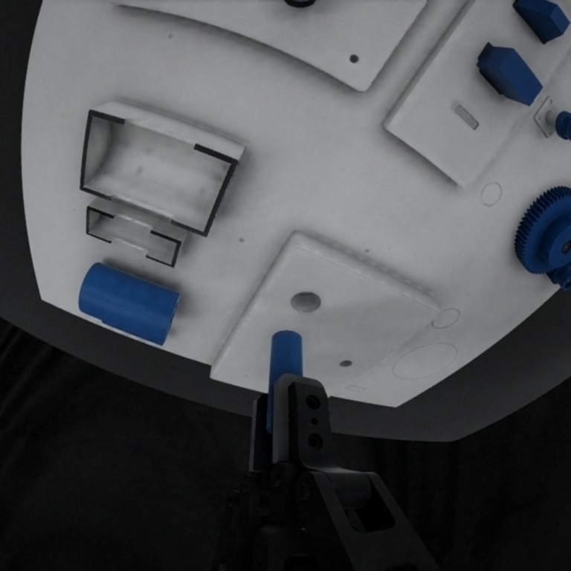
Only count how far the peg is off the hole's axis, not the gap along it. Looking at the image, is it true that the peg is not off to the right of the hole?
Yes
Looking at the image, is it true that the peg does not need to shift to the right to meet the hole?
No
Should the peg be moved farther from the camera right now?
No
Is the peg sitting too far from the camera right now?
Yes
